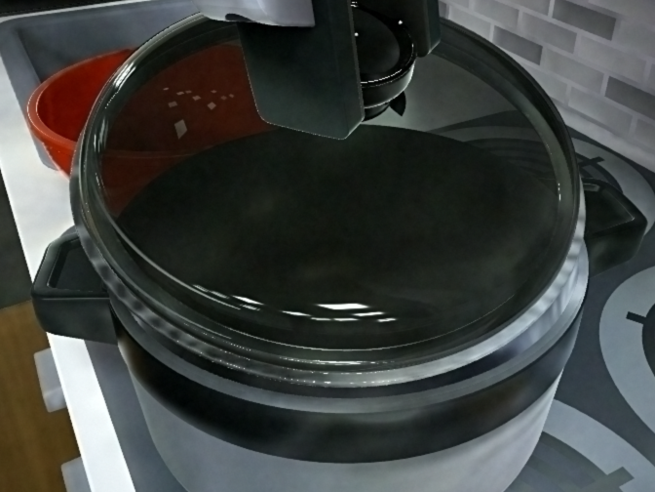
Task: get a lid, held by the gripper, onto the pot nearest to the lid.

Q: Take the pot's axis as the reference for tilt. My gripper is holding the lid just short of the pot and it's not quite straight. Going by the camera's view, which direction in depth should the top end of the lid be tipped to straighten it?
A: Away from the camera
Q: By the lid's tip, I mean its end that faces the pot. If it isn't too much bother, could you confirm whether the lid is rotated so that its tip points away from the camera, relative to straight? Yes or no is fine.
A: Yes
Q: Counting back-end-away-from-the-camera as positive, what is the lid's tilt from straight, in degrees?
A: -15 degrees
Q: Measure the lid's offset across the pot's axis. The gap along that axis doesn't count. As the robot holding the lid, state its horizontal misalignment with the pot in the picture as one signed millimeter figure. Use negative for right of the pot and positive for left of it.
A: +1.3 mm
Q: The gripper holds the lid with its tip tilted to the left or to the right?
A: The tip is tilted to the left.
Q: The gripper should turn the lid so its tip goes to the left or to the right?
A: So the tip goes to the right.
